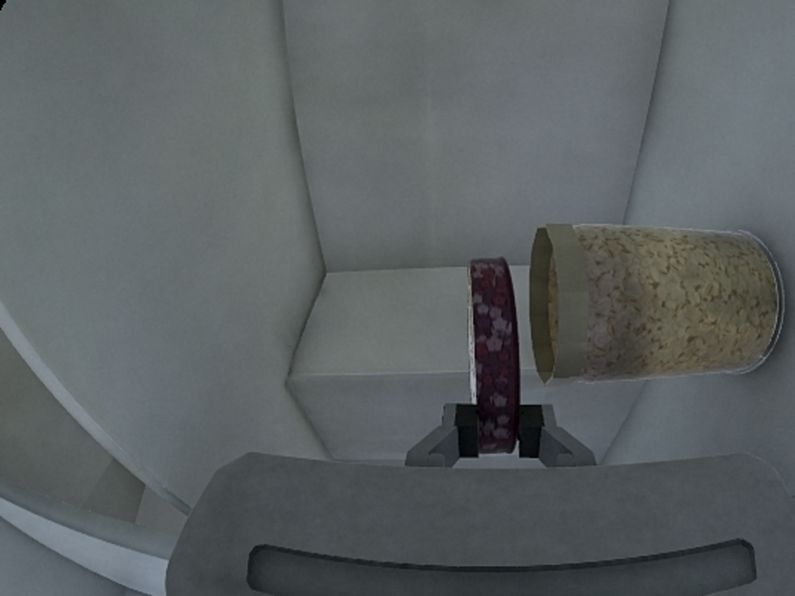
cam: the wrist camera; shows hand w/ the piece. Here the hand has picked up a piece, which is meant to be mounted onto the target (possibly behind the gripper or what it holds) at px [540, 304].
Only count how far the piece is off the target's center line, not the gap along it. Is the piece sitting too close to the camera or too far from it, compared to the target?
Too close
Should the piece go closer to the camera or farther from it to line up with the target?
Farther
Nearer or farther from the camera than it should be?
nearer
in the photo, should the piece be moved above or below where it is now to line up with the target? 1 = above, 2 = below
1
